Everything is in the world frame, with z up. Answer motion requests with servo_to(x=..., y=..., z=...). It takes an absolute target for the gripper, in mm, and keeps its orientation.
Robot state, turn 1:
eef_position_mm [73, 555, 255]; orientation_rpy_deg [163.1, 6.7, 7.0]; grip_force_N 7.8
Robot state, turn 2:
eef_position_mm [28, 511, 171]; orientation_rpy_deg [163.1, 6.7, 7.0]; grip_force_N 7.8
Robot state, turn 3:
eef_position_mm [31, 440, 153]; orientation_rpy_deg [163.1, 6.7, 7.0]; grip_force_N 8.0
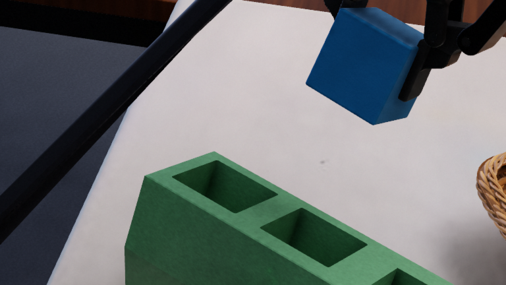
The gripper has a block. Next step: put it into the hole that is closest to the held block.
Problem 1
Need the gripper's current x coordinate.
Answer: 31
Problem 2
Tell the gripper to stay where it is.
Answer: servo_to(x=31, y=440, z=153)
